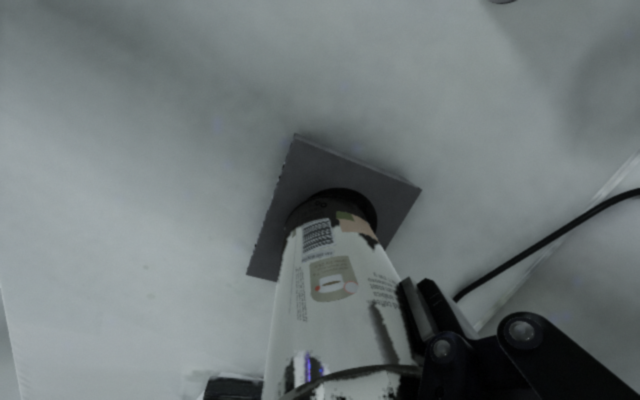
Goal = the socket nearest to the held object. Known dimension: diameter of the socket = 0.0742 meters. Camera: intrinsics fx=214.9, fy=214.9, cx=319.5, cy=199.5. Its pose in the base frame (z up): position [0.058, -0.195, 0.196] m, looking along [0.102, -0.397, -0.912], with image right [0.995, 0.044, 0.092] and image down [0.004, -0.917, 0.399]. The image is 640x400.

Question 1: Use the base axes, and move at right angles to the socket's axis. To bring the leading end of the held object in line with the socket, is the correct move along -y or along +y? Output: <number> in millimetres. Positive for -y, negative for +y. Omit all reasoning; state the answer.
-5.3

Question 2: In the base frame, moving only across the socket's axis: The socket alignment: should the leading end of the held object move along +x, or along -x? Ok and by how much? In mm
8.2 mm +x

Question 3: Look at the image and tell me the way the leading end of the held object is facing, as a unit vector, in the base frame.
[0.01, 0.01, -1.00]

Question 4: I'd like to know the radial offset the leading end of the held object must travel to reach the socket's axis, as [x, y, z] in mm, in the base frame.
[8.2, 5.3, 0.0]

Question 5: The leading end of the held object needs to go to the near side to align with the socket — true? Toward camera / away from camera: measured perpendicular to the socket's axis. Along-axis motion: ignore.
Yes
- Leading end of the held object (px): (326, 233)
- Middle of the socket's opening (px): (335, 227)
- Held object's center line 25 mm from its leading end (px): (329, 251)
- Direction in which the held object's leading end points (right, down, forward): [-0.08, -0.40, 0.91]
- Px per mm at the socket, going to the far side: 1.0
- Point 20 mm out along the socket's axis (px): (339, 240)
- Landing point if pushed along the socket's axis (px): (325, 233)
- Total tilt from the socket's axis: 0.8°
